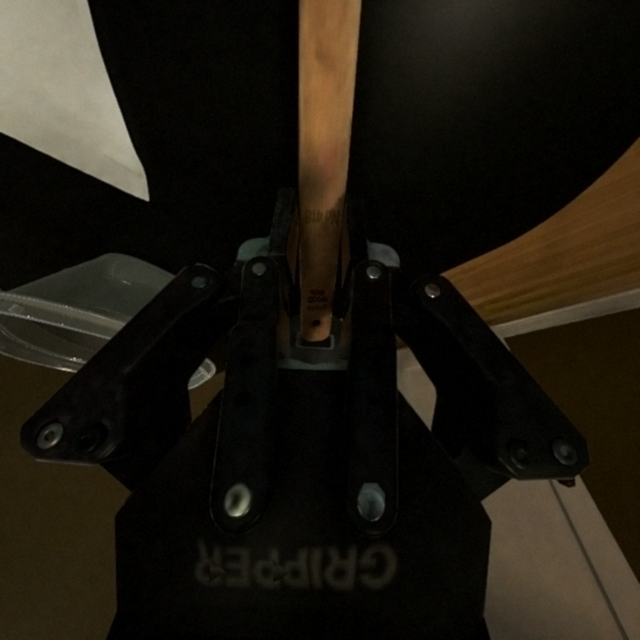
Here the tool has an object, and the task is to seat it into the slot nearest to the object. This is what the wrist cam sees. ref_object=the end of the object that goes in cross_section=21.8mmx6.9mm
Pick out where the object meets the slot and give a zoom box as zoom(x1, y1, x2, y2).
zoom(270, 230, 390, 350)
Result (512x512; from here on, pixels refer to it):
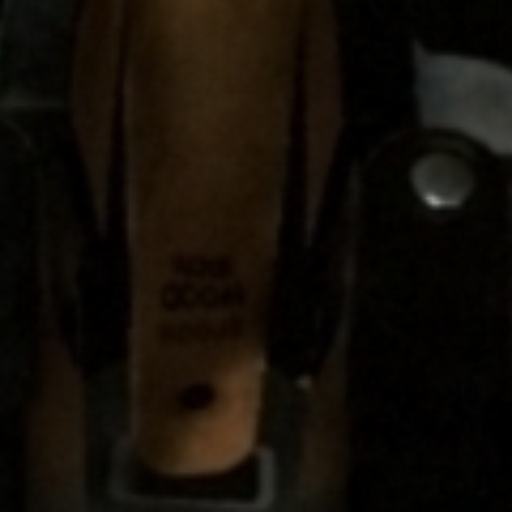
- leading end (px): [192, 463]
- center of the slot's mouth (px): [192, 472]
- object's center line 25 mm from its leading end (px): [197, 366]
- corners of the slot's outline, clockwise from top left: [127, 441], [262, 451], [260, 505], [119, 494]
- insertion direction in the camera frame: [-0.04, 0.56, 0.83]
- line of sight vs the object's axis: 40°
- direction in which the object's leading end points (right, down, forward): [-0.05, 0.72, 0.69]
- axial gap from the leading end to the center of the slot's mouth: 3 mm
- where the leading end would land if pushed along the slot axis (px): [192, 472]
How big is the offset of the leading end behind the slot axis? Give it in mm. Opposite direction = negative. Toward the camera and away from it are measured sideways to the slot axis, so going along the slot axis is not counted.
0
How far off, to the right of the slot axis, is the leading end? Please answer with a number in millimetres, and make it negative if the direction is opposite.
0
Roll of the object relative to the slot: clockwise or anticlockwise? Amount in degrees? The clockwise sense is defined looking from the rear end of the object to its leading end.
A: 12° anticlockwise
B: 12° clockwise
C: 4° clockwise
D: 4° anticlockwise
A
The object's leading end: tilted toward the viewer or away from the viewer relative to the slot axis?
toward
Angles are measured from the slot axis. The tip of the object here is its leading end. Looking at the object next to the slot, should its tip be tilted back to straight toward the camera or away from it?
Its tip should be tilted back away from the camera.
